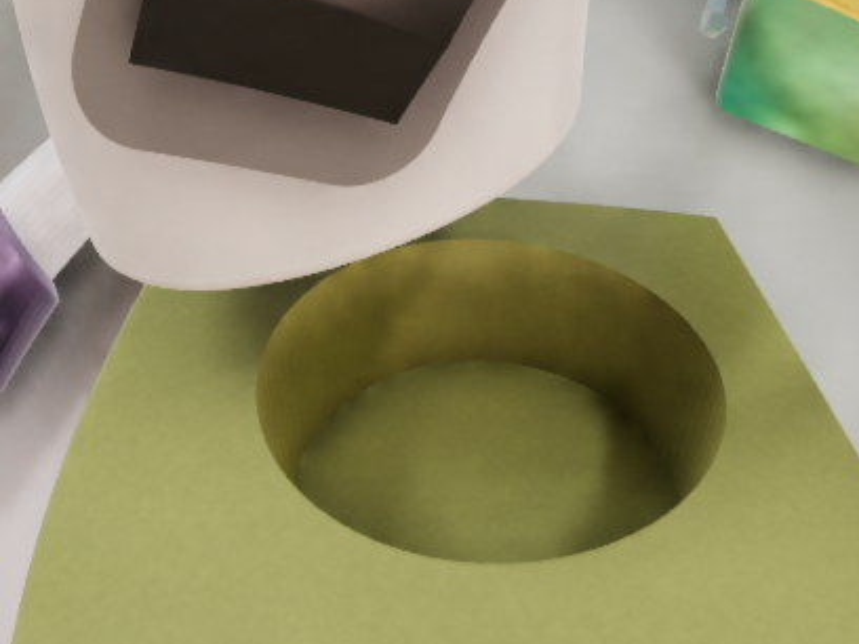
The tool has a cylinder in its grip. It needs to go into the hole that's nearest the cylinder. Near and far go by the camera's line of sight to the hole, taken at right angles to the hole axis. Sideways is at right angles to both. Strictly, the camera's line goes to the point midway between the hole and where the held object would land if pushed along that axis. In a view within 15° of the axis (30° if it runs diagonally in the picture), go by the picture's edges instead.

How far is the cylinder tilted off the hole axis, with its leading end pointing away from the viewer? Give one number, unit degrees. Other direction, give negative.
7
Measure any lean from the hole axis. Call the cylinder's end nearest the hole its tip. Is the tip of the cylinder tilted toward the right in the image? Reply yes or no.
yes
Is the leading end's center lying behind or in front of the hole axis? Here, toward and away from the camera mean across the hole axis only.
behind
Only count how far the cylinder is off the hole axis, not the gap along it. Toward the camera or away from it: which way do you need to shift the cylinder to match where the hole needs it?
Toward
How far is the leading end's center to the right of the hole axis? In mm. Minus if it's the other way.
-20.0
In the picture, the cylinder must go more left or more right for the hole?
More right
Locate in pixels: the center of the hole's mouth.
[494, 359]
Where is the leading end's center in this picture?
[327, 121]
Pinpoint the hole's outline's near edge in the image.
[535, 561]
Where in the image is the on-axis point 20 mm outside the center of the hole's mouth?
[514, 197]
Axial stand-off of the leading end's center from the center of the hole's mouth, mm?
23.0 mm
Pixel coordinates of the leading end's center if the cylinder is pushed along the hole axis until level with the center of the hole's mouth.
[328, 305]
